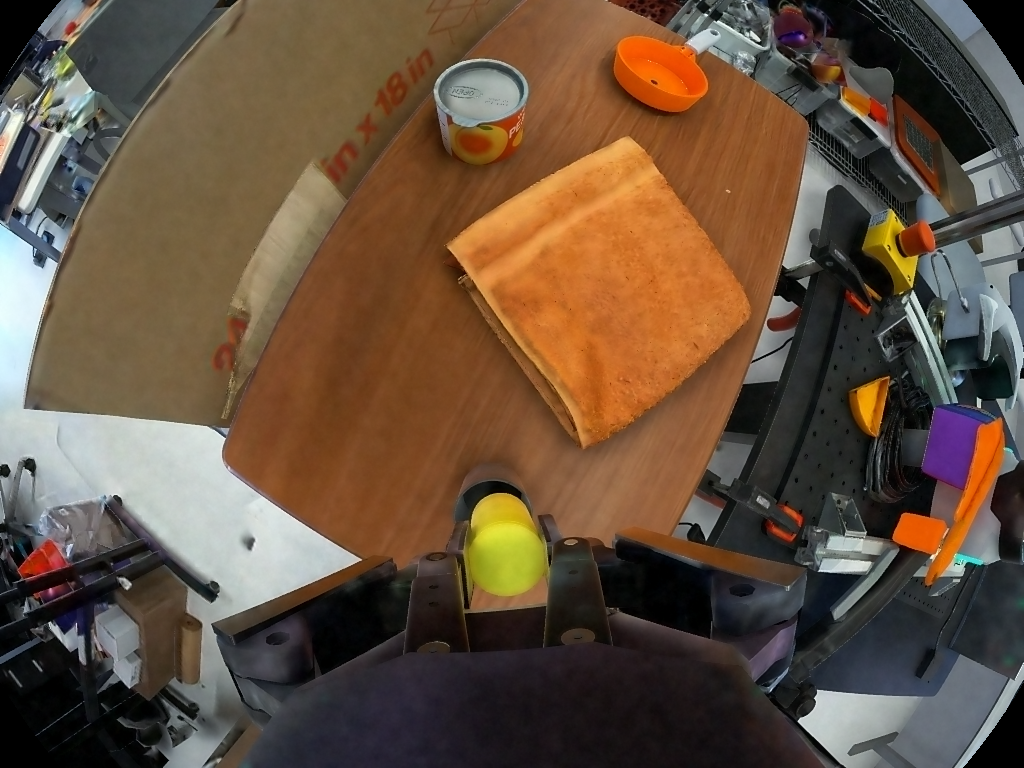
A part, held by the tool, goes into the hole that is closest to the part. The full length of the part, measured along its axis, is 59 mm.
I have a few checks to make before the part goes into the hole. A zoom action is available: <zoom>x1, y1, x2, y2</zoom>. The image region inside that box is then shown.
<zoom>420, 430, 590, 600</zoom>
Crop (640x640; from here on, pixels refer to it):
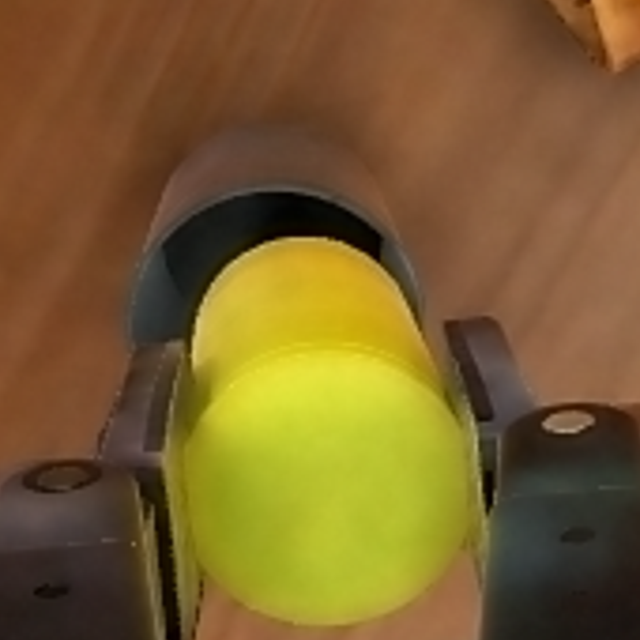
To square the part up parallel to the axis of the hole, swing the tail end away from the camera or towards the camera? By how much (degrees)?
2° away
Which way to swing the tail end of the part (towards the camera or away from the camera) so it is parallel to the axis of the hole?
Away
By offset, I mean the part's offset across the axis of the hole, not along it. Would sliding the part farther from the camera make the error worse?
No
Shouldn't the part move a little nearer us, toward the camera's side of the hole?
No
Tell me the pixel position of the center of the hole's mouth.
(275, 329)
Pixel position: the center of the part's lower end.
(303, 341)
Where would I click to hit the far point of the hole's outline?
(284, 461)
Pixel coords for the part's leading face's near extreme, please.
(297, 236)
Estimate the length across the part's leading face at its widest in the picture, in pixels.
219
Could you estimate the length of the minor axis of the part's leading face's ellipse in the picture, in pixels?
206
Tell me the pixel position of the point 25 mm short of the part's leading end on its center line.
(311, 395)
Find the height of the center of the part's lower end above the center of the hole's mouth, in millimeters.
15.4
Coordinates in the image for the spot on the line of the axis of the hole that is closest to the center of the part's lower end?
(276, 361)
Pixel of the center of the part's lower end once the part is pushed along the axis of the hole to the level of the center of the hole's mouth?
(300, 311)
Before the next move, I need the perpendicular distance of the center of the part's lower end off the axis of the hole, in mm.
4.6
